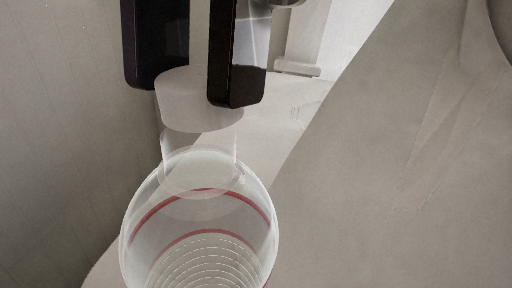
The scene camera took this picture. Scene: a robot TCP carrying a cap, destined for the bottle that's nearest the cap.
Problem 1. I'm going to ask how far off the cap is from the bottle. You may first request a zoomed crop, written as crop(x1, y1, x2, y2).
crop(110, 30, 290, 210)
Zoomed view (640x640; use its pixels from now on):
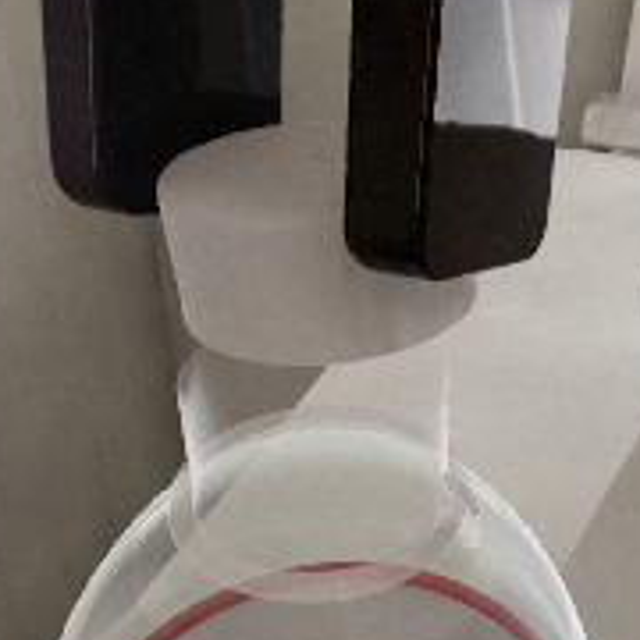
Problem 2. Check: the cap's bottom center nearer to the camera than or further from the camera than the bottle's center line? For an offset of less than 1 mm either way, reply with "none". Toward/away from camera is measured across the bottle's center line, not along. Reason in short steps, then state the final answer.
Bottom at (334, 292), bottle at (323, 484)
Gap along the axis ≈ 16.6 mm
Pushed straight on, it lands at (339, 434)
Its miss has a component of 48.8 px further from the camera
Scale that way ≈ 5.88 px/mm
Offset = 48.8 / 5.88 = 8.3 mm
=> further
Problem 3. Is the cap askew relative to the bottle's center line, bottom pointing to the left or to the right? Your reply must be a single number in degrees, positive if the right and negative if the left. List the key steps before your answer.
Bottom at (334, 292)
10 mm back along its center line: (320, 190)
If it were straight, that would be at (331, 191)
The difference has a component of 11.2 px to the left
At about 11.48 px/mm, that's 11.2 / 11.48 = 1.0 mm
Its top leans asin(1.0 / 10) = 6° that way, so its bottom points to the right
=> 6
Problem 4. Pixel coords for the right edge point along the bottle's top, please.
(469, 475)
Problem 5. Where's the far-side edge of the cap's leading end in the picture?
(331, 238)
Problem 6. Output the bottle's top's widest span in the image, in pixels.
305 px
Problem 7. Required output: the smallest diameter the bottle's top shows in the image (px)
186 px
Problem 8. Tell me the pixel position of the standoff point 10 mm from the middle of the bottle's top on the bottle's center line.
(320, 398)
